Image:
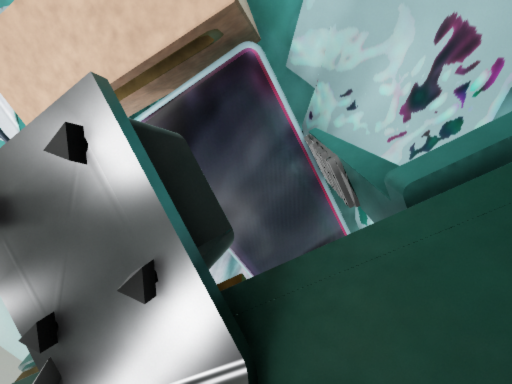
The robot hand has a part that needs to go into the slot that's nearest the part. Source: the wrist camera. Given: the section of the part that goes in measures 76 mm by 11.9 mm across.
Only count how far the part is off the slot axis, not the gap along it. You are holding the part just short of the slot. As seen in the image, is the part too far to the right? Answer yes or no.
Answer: Yes

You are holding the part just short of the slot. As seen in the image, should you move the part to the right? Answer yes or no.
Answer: No

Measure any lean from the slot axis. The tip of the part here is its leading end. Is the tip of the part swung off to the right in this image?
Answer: No.

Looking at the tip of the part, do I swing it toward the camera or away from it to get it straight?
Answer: Away
